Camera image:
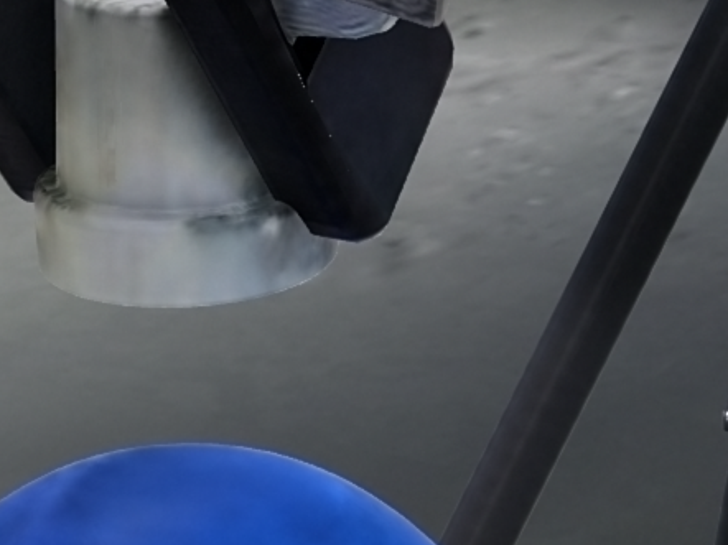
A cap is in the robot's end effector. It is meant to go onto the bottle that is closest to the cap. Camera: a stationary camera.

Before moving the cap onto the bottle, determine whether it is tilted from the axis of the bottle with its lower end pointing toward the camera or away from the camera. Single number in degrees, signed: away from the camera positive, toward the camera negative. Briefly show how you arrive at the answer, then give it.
If it were straight, the cap would be seen about 67° from end-on
It's seen about 71° from end-on
Its top leans 71 - 67 = 4° away from the camera, so its lower end points toward the camera
Final answer: -4

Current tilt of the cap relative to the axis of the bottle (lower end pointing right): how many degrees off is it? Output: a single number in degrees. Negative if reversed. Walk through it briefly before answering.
Lower end at (188, 257)
20 mm back along its center line: (174, 31)
If it were straight, that would be at (170, 36)
The difference has a component of 4.3 px right
At about 12.04 px/mm, that's 4.3 / 12.04 = 0.4 mm
Its top leans asin(0.4 / 20) = 1° that way, so its lower end points left
Final answer: -1

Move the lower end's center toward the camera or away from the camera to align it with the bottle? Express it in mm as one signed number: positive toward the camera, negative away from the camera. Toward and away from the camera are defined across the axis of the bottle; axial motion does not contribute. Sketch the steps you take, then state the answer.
Lower end at (188, 257), bottle at (153, 469)
Gap along the axis ≈ 20.5 mm
Pushed straight on, it lands at (206, 475)
Its miss has a component of 10.8 px toward the camera
Scale that way ≈ 4.96 px/mm
Offset = 10.8 / 4.96 = 2.2 mm
Final answer: -2.2
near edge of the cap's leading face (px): (193, 308)
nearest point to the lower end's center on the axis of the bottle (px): (134, 252)
